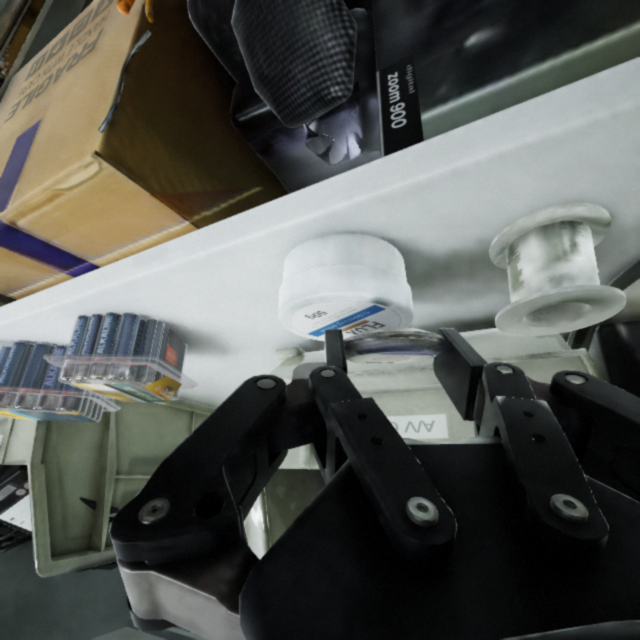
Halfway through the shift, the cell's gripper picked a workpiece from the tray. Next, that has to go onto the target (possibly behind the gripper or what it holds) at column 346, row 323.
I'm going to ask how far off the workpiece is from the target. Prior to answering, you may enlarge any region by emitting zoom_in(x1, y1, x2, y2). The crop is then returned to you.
zoom_in(220, 140, 570, 490)
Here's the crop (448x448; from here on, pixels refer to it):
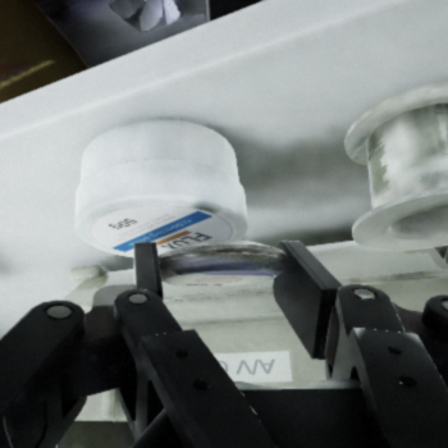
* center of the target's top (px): (161, 235)
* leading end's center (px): (216, 247)
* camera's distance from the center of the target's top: 16.3 cm
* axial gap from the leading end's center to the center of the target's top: 5.8 mm
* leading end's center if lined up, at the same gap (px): (161, 250)
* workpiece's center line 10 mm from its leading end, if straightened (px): (218, 277)
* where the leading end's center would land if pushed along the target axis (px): (215, 231)
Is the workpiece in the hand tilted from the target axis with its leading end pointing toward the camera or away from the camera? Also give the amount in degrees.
toward, 9°
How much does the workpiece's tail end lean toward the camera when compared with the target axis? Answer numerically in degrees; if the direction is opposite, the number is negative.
-9
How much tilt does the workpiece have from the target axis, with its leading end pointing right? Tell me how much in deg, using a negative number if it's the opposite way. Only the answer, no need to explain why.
-1
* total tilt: 9°
